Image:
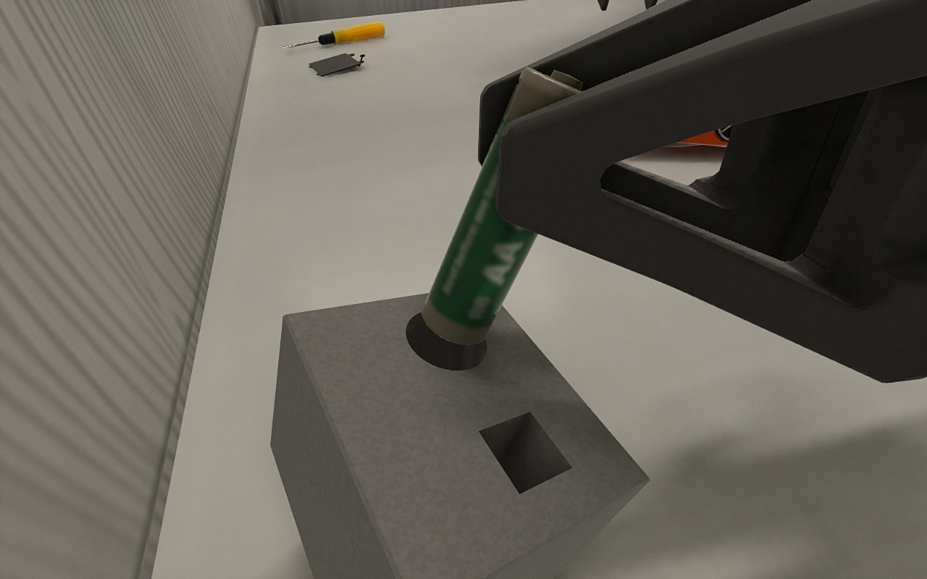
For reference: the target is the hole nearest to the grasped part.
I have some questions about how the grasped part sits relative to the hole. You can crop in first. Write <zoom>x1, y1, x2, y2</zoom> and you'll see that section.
<zoom>330, 170, 560, 400</zoom>
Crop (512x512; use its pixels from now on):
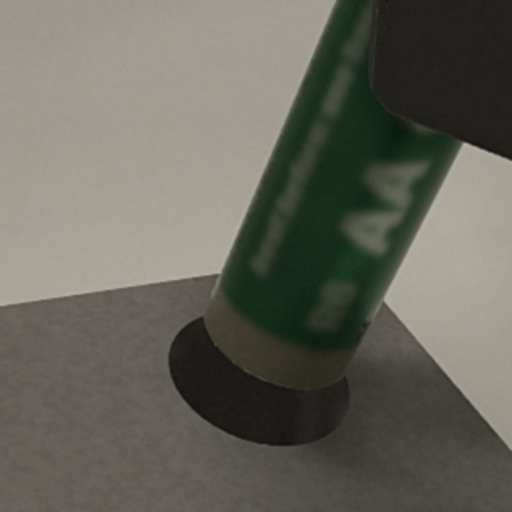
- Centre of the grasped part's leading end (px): (273, 345)
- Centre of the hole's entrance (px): (260, 374)
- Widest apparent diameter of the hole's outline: 189 px
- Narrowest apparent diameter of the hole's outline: 125 px
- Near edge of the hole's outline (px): (236, 437)
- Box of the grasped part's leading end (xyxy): [201, 299, 343, 396]
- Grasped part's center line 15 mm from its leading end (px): (337, 208)
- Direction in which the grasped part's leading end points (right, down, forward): [-0.37, 0.81, 0.44]
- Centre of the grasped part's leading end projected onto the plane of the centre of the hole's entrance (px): (262, 373)
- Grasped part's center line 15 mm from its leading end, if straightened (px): (323, 216)
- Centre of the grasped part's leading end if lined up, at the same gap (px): (271, 345)
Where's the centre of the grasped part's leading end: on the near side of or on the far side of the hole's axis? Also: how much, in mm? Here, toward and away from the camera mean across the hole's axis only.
0 mm
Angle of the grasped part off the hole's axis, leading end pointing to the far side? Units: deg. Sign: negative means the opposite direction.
-8.9
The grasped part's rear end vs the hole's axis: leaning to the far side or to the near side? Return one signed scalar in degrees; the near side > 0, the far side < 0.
-8.9
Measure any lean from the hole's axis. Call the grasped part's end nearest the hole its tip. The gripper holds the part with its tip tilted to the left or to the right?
The tip is tilted to the left.
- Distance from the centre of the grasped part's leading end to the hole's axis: 0 mm
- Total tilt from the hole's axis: 9.4°
